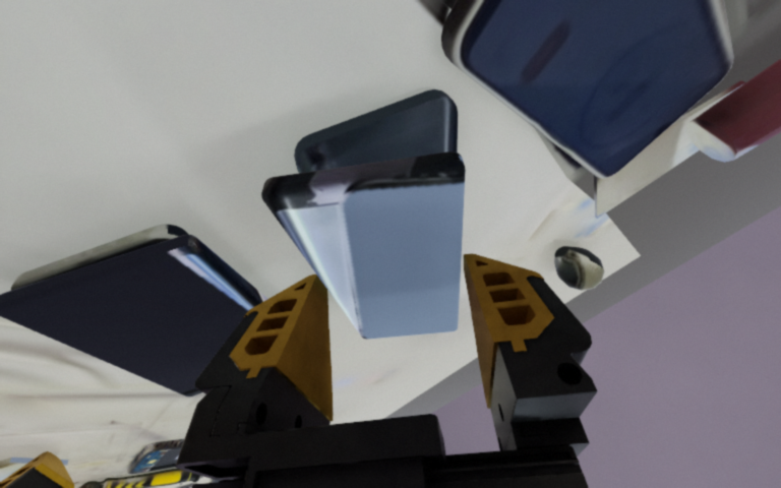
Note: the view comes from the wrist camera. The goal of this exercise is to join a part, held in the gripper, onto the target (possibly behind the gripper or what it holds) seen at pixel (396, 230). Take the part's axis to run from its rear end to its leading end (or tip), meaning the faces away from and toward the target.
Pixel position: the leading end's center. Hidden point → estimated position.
[388, 269]

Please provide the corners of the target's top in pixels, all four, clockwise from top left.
[285, 148], [460, 93], [455, 273], [361, 307]

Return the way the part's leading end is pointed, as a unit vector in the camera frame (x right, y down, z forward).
[-0.05, -0.78, 0.62]

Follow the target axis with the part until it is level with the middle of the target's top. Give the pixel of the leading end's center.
[375, 237]

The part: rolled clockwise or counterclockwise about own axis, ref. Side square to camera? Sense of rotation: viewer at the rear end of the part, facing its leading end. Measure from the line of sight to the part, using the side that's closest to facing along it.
counterclockwise

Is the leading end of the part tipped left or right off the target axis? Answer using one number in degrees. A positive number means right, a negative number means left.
15

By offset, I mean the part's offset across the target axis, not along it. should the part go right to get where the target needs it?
yes

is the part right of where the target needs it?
no
